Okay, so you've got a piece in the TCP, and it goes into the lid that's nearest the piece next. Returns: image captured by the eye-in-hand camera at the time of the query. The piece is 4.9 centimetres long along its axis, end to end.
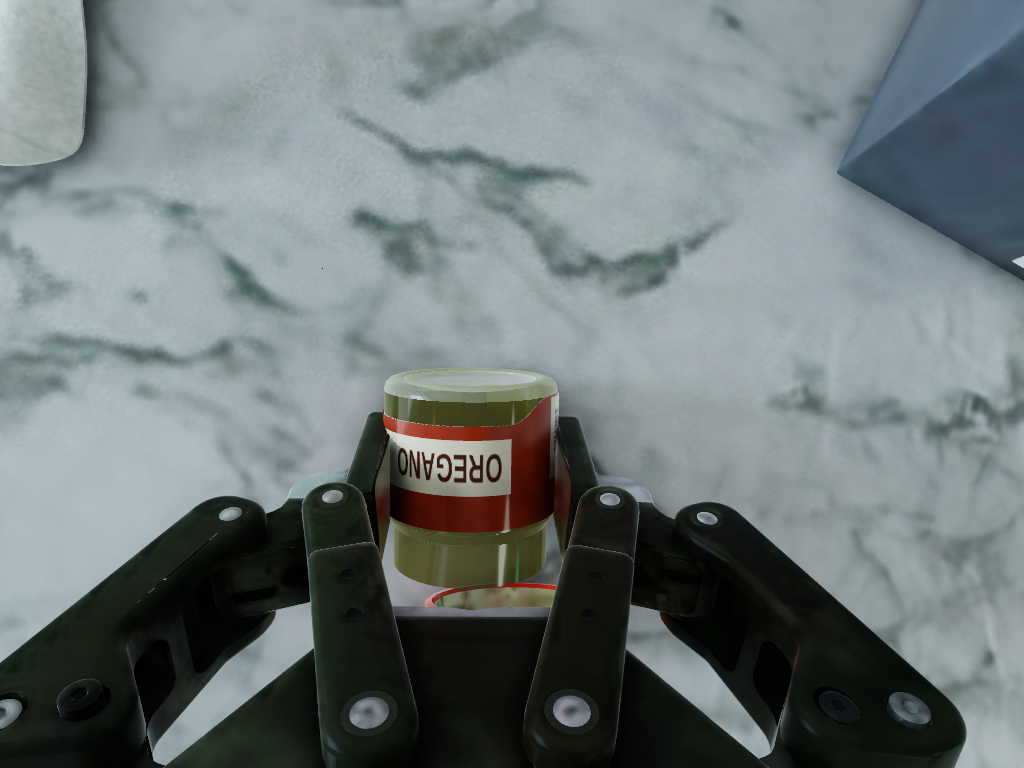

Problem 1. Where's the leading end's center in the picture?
(470, 557)
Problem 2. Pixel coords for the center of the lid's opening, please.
(510, 598)
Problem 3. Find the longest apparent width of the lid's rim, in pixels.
158
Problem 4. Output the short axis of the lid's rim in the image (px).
34
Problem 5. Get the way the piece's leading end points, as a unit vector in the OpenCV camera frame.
[-0.01, 0.99, 0.14]
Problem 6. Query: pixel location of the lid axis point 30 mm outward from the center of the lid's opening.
(509, 480)
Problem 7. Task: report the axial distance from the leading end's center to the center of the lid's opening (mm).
9.9
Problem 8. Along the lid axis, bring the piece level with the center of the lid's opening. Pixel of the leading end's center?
(470, 595)
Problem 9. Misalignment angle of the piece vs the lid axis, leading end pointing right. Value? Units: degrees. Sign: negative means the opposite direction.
-1
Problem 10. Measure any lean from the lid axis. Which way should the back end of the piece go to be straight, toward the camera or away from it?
Away from the camera, by 14°.
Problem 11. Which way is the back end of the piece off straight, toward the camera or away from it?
Toward the camera, by 14°.
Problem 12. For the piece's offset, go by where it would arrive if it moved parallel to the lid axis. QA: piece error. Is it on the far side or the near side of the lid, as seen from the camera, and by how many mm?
Far side, 4.8 mm
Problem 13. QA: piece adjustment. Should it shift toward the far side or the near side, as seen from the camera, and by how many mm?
Near side, 4.8 mm
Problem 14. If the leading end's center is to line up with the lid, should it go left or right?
right
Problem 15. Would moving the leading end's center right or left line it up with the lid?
right
